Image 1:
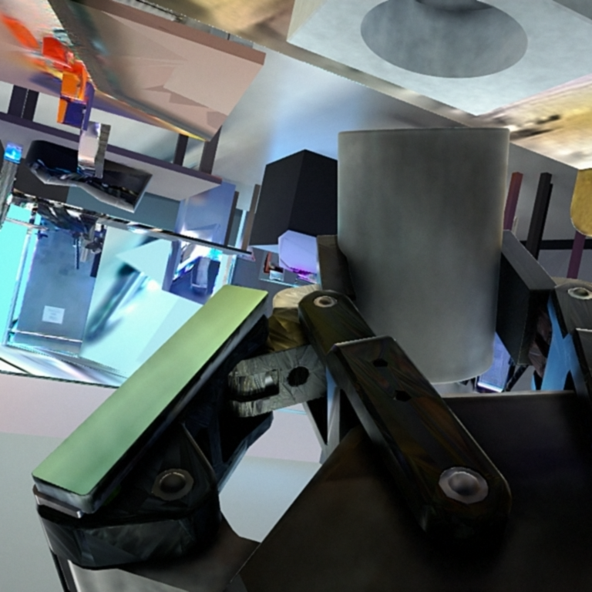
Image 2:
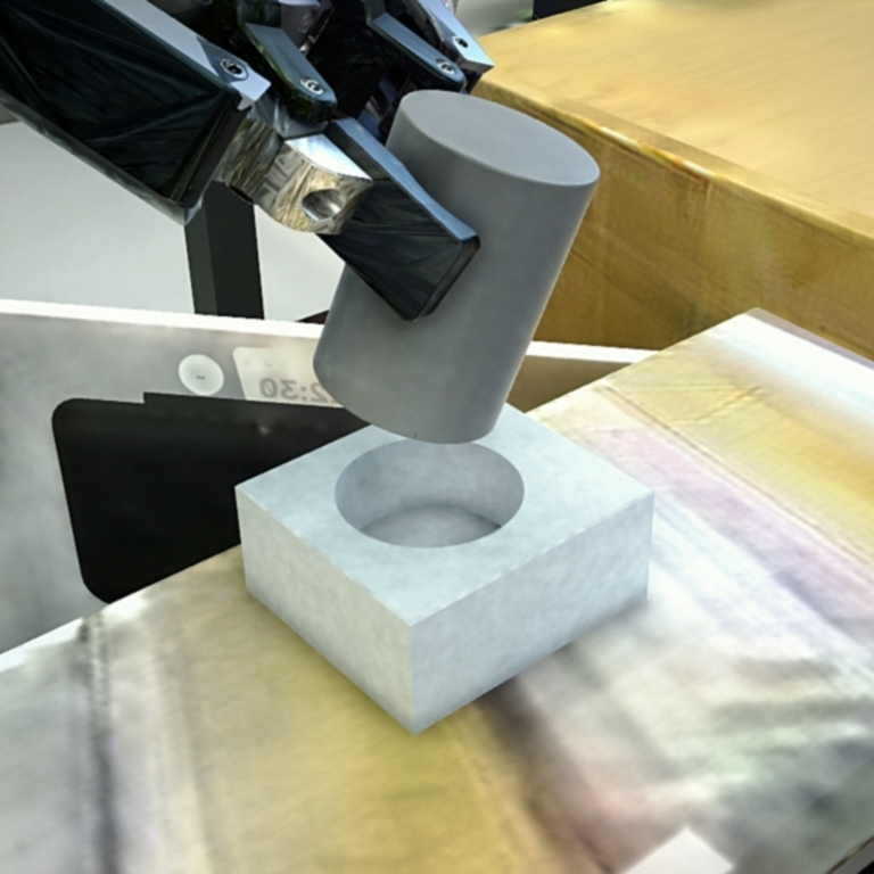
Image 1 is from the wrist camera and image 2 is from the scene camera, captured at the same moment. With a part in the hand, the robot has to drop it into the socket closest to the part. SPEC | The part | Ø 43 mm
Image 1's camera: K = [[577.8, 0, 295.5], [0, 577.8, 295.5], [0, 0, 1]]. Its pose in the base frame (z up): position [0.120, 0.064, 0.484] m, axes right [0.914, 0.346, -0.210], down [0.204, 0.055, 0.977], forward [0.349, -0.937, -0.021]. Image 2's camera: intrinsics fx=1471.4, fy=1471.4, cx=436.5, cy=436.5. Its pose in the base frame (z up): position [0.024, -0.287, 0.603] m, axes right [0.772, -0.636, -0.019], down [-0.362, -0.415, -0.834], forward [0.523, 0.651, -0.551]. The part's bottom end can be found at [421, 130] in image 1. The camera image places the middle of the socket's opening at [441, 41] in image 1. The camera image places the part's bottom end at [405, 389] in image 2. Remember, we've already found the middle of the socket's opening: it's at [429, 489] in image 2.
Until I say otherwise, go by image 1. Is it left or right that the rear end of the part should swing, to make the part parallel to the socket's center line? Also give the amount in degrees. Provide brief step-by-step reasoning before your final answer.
Leading end at [421, 130]
50 mm back along its center line: [414, 316]
If it were straight, that would be at [381, 320]
The difference has a component of 33.7 px right
At about 3.8 px/mm, that's 33.7 / 3.8 = 8.9 mm
Its rear end leans asin(8.9 / 50) = 10° that way, so its leading end points left
Final answer: Left, 10°
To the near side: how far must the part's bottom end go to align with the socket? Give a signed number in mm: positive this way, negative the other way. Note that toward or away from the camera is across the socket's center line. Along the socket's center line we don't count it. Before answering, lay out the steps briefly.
Image 1: leading end at [421, 130], socket at [441, 41]
Image 2: leading end at [405, 389], socket at [429, 489]
Let g be the gap along the axis, d the offset away from image 1's camera, and s the offset to the right in image 1
s ≈ -0.2 mm
In image 1 it looks 21.1 mm out along the axis: 0.89 g + 0.45 d = 21.1
In image 2 it looks -4.7 mm across the axis (right is positive): 0.92 d + 0.38 s = -4.7
Solving: g = 26.2 mm, d = -5.0 mm
Final answer: -5.0
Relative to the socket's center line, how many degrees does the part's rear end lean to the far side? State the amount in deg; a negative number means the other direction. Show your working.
If it were straight, the part would be seen about 71° from end-on
It's seen about 89° from end-on
Its rear end leans 89 - 71 = 18° to the far side, so its leading end points to the near side
Final answer: +18
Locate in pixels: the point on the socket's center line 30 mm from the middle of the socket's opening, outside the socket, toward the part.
[417, 150]
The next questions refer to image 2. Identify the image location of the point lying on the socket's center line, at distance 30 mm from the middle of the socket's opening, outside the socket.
[426, 377]
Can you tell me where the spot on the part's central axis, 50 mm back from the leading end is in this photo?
[482, 186]
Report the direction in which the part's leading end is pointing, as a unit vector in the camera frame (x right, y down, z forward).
[-0.33, 0.82, 0.47]
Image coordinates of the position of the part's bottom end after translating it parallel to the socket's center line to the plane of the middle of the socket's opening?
[408, 485]
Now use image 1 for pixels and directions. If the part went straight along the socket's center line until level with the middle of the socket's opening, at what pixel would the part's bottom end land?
[442, 31]
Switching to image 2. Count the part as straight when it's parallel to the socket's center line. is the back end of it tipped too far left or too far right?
right
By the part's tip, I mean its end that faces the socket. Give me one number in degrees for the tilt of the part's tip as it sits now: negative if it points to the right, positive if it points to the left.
+20°
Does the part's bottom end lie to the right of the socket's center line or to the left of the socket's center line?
Left
